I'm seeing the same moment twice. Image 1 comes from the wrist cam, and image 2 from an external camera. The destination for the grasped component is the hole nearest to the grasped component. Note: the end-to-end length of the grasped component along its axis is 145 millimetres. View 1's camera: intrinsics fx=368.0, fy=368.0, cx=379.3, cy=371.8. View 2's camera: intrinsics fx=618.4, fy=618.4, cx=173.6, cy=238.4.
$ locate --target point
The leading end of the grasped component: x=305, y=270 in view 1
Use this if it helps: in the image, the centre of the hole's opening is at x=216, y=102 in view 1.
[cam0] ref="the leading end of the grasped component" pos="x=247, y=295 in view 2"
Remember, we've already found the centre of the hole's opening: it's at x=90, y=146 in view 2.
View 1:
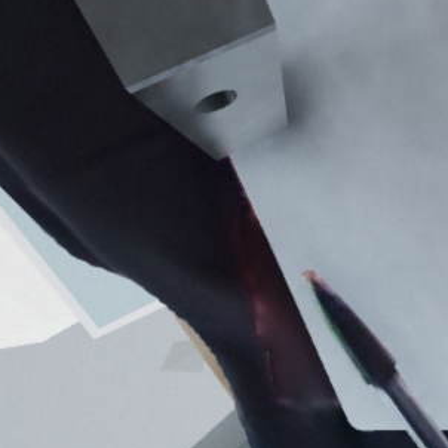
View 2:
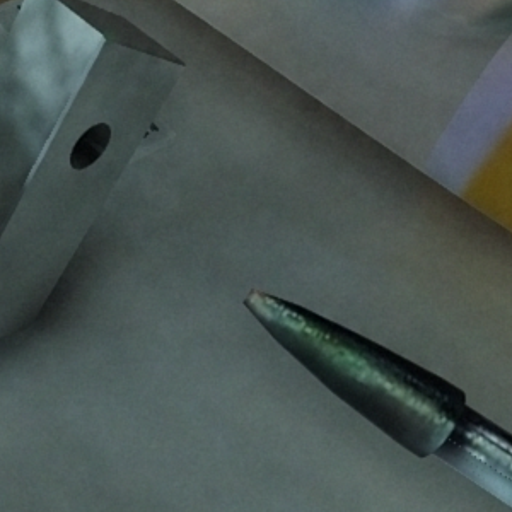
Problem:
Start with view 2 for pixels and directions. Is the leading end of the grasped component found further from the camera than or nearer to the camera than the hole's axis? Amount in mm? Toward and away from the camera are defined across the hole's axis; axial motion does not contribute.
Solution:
Further, 1.5 mm

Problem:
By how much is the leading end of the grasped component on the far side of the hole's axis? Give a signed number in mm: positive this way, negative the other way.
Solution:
1.5

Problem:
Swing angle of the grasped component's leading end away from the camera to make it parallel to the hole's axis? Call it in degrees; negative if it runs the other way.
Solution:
9

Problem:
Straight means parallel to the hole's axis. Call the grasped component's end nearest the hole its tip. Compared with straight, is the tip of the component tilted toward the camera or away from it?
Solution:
The tip is tilted 9° toward the camera.

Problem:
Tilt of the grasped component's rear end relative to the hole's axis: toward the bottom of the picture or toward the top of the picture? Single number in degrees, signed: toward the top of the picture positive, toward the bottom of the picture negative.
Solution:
9

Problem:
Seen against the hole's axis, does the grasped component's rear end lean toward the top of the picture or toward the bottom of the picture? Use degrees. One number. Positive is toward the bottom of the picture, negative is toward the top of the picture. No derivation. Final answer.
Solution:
-9
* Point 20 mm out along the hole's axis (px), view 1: x=272, y=215
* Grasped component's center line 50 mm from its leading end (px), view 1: x=425, y=430
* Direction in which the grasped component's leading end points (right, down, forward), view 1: [-0.57, -0.75, -0.34]
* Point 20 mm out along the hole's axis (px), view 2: x=185, y=229
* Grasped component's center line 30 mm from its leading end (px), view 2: x=447, y=424
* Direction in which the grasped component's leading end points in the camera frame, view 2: [-0.83, -0.53, 0.17]
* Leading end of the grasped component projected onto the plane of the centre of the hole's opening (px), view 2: x=89, y=156
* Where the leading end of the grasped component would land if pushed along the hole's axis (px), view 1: x=223, y=102
